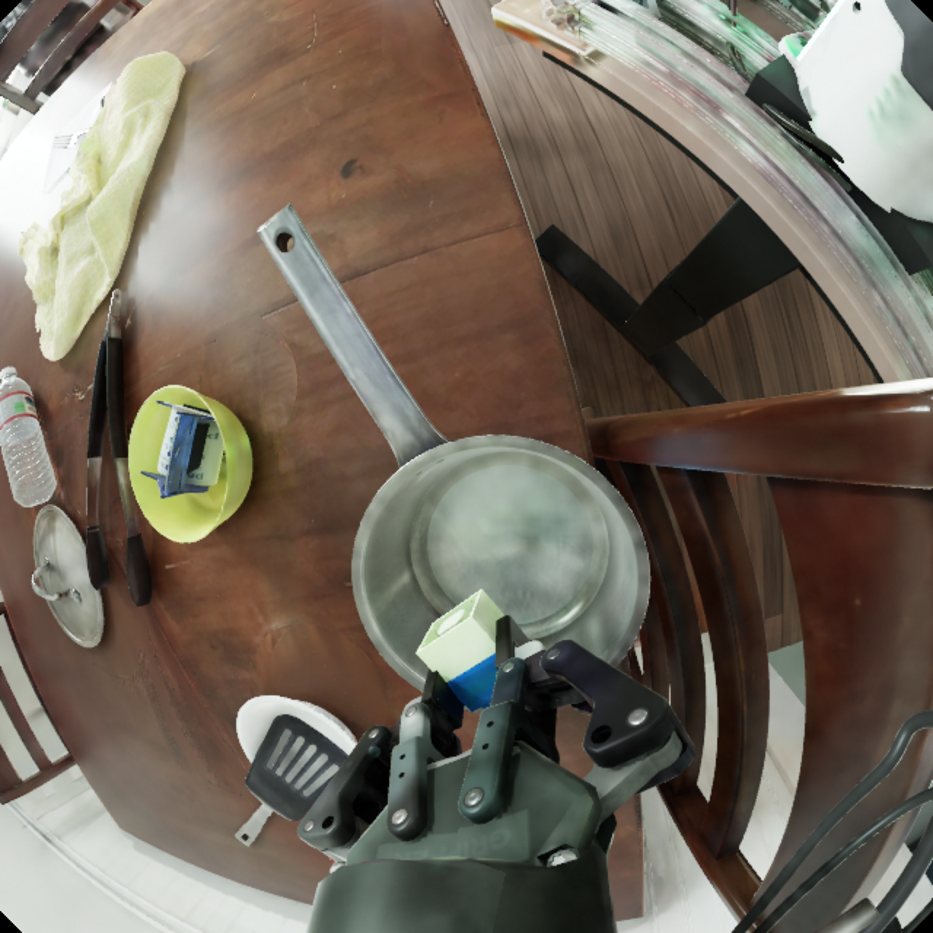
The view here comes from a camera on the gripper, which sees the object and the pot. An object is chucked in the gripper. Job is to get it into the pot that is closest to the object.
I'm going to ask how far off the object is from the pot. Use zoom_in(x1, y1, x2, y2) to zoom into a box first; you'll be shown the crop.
zoom_in(210, 280, 770, 840)
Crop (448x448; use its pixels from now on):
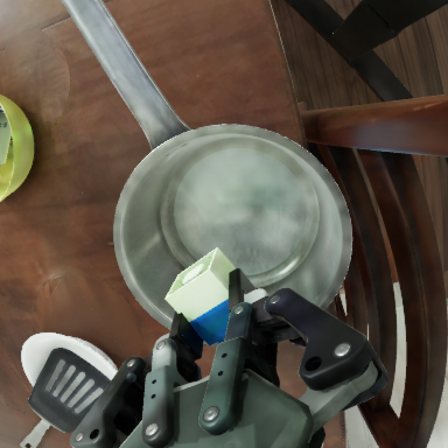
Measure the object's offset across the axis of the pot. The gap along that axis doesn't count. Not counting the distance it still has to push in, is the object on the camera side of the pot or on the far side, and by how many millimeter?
On the far side, 20 mm.
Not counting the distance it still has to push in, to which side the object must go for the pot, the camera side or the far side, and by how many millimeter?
To the camera side, 20 mm.
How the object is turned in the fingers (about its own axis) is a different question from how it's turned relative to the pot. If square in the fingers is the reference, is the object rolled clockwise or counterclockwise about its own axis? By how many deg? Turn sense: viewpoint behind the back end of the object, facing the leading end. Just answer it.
Counterclockwise, 6°
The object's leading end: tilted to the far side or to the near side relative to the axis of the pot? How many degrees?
0°
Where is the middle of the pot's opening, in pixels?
x=228, y=249
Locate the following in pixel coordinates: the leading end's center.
x=217, y=283
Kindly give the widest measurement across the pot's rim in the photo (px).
230 px
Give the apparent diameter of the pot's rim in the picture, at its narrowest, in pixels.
213 px
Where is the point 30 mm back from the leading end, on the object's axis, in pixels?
x=210, y=308
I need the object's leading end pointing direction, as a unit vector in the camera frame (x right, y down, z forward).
[0.16, -0.10, 0.98]
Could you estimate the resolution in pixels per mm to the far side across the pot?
1.5
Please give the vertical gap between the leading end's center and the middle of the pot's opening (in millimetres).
10 mm
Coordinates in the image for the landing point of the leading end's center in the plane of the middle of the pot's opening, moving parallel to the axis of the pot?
x=219, y=277
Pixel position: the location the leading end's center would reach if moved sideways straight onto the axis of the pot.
x=226, y=255
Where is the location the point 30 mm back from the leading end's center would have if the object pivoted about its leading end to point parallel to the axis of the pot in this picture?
x=209, y=308
